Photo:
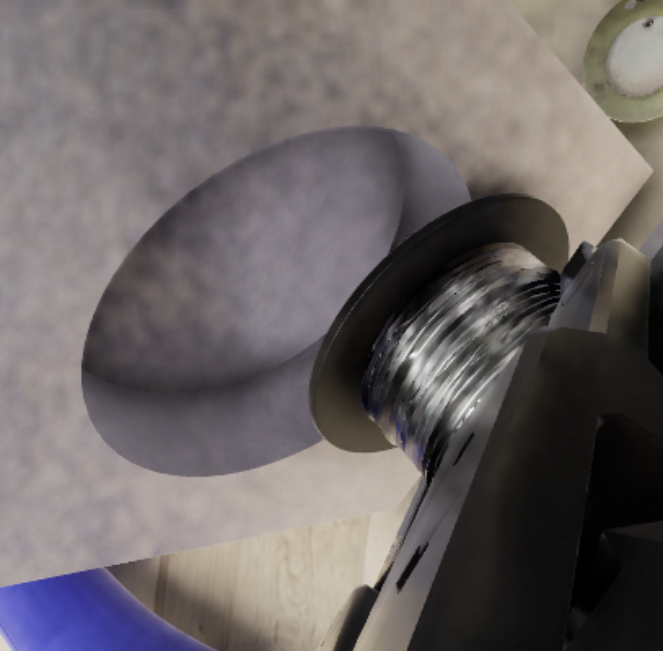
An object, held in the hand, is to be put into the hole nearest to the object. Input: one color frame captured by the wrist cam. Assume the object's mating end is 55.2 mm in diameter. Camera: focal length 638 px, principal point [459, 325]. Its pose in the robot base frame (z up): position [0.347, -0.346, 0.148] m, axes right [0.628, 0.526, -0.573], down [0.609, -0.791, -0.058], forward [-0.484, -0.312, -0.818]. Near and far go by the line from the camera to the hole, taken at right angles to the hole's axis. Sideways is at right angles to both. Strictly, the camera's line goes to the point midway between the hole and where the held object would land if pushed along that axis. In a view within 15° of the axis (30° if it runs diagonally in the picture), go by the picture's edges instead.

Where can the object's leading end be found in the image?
[447, 331]

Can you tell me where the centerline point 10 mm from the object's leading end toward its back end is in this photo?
[484, 368]

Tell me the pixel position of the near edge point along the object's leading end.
[388, 250]

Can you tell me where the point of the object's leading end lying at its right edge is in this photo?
[561, 225]

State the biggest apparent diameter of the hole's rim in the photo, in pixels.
445

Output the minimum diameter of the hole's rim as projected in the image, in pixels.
280

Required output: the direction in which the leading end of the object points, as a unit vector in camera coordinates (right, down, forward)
[-0.62, -0.61, 0.48]

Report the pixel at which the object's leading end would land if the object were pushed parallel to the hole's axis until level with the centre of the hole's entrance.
[443, 326]

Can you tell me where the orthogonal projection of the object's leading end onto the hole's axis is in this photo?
[318, 329]

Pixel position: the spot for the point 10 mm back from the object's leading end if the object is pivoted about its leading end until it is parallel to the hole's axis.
[484, 367]

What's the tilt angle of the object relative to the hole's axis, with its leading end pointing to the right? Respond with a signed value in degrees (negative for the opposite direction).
0

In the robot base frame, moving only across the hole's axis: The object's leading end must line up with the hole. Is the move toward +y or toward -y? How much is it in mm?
1.6 mm -y

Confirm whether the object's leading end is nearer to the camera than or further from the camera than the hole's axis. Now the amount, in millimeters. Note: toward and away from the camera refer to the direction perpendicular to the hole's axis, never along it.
25.2 mm further

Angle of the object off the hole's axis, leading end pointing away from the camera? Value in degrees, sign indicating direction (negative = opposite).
0

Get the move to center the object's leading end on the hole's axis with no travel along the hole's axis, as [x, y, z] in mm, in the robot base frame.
[0.0, -1.6, 28.9]

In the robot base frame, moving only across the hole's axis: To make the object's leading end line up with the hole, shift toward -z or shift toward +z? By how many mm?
28.9 mm +z

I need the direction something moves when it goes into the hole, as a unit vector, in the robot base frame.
[-1.00, 0.00, 0.00]
